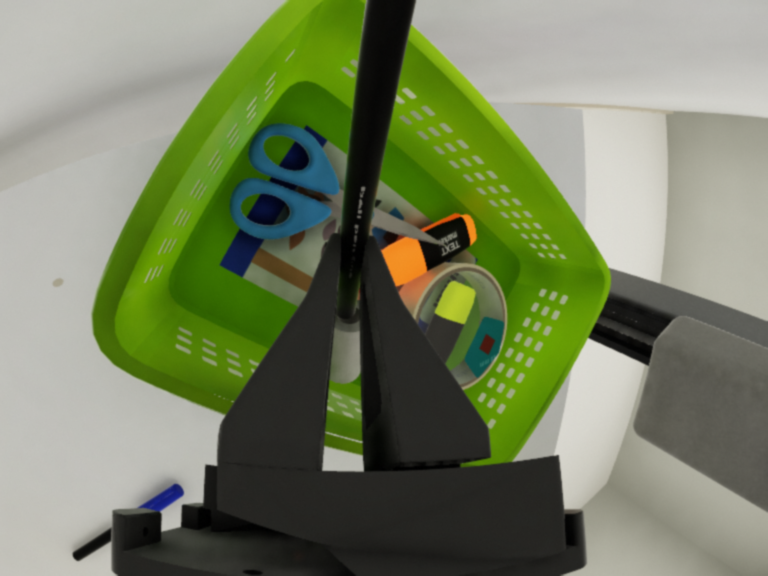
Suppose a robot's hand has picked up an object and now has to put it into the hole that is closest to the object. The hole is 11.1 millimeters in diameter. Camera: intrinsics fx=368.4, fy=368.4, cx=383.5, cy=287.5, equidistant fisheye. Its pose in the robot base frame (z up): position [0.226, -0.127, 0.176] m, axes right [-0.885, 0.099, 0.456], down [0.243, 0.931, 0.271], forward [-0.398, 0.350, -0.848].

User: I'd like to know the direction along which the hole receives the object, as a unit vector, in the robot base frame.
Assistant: [0.04, 0.88, -0.47]
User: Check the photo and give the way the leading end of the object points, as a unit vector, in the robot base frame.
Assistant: [-0.08, 0.75, -0.65]
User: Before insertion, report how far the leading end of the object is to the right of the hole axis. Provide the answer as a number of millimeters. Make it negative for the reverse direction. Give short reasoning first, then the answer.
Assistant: Leading end at [344, 310], hole at [348, 314]
Gap along the axis ≈ 1.3 mm
Pushed straight in, it lands at [344, 312]
Its miss has a component of 4.4 px to the left
Scale that way ≈ 2.23 px/mm
Offset = 4.4 / 2.23 = 2.0 mm
Answer: -2.0
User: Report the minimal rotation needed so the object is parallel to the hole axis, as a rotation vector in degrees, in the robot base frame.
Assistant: [13, -4, -6]
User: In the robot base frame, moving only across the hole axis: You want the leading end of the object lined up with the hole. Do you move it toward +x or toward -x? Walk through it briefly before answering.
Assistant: Move to the right ≈ 2.0 mm, along [-0.87, 0.26, 0.41]
Move away from the viewer ≈ -0.8 mm, along [-0.48, -0.39, -0.78]
x: 2.0 × -0.87 + -0.8 × -0.48 = -1.4 mm
Answer: -x
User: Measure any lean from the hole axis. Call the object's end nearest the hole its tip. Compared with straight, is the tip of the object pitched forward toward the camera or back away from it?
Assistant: The tip is pitched back away from the camera.
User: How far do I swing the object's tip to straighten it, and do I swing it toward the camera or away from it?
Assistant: 15°, toward the camera
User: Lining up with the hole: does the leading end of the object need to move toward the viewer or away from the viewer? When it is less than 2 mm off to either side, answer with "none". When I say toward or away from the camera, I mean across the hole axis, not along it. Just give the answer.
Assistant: none
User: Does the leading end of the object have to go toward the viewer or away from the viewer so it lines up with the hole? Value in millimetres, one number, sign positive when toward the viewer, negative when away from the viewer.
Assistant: 0.8
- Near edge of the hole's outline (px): [347, 323]
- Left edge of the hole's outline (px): [336, 312]
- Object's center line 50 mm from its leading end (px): [353, 241]
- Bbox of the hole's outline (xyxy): [336, 305, 361, 324]
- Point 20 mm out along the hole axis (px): [353, 282]
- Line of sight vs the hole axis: 41 deg
